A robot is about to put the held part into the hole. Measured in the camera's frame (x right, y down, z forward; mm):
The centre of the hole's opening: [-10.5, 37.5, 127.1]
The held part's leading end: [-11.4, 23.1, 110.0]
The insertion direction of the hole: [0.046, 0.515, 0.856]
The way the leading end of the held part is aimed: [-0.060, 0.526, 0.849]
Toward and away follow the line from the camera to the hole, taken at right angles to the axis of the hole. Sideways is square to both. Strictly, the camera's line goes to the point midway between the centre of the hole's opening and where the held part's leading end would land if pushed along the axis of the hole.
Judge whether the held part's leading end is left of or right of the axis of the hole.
right

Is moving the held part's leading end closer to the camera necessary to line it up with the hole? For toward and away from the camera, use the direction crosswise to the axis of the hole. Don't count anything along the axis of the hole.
yes

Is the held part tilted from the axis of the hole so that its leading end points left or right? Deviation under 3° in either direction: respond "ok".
left
